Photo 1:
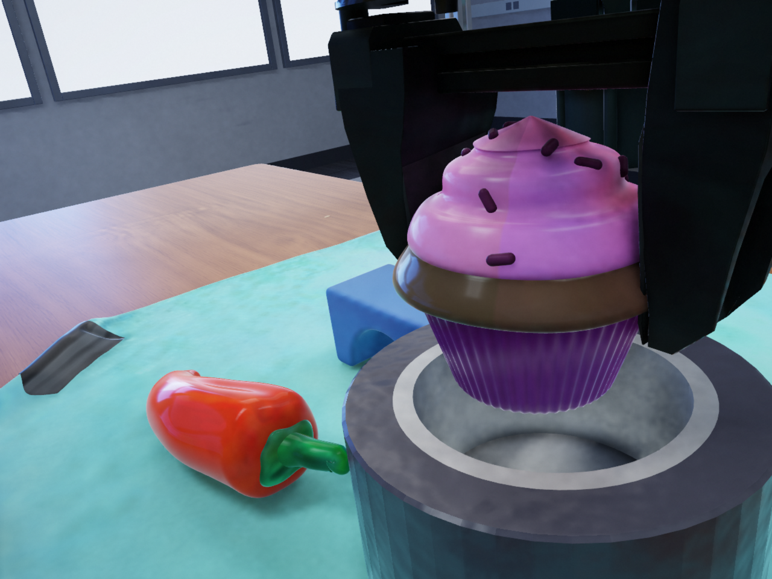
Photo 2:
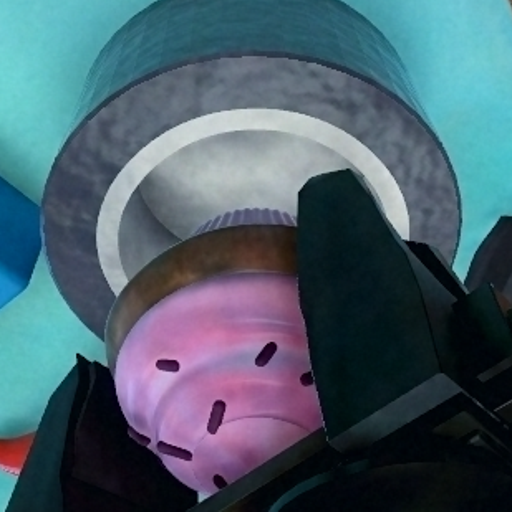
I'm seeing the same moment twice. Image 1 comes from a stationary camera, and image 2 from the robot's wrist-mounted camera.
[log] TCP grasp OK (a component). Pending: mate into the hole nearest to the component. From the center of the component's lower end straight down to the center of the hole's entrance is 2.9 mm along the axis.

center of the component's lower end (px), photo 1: (531, 375)
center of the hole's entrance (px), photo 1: (545, 386)
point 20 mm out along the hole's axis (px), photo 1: (543, 295)
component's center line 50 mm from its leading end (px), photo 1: (529, 119)
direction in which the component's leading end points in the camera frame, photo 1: [0.09, 0.93, 0.36]
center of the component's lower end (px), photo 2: (255, 268)
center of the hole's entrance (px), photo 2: (254, 248)
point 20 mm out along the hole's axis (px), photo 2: (256, 318)
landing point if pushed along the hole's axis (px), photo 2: (255, 259)
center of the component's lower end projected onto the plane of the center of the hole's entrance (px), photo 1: (532, 388)
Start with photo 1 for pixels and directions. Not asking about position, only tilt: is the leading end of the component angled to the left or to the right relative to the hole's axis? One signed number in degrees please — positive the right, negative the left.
-1
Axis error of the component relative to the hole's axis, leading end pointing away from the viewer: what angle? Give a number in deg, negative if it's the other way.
-1
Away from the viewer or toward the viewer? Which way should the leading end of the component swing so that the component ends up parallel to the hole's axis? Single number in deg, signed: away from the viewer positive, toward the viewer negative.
1
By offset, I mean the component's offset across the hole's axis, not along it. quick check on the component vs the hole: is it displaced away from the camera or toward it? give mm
toward the camera, 0.8 mm
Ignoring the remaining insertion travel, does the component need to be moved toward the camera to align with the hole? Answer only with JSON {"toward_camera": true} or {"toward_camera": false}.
{"toward_camera": false}
